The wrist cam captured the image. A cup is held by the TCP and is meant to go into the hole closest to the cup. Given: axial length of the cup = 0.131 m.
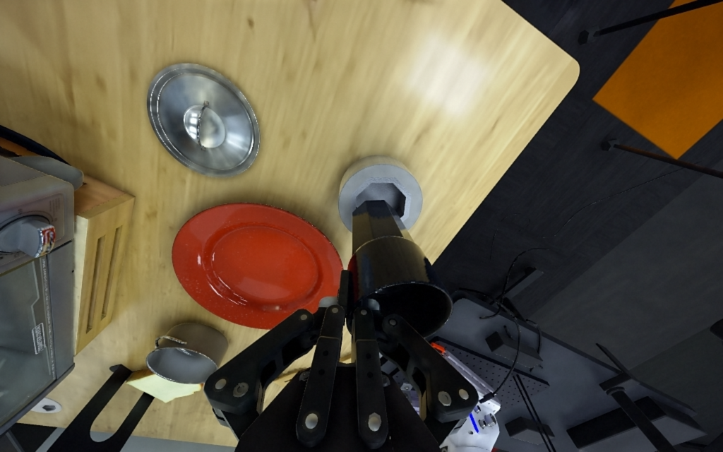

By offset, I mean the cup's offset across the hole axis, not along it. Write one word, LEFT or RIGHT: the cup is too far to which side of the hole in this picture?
LEFT
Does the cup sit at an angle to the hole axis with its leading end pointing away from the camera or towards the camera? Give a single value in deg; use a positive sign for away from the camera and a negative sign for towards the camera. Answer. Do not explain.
-5.6
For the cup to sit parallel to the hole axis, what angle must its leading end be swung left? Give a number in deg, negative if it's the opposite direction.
-2.2
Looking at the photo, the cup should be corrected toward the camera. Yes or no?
Yes
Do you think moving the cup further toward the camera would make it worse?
No
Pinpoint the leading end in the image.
(373, 218)
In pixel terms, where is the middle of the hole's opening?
(380, 206)
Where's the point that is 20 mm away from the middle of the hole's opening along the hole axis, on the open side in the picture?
(382, 213)
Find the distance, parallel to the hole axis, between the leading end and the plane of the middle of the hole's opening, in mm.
Unclear from this far: probably 0 to 28 mm. A closer look would help.
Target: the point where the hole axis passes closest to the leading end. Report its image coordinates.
(382, 212)
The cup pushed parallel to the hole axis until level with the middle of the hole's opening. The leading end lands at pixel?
(372, 212)
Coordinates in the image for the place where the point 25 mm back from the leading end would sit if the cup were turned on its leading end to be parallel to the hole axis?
(375, 229)
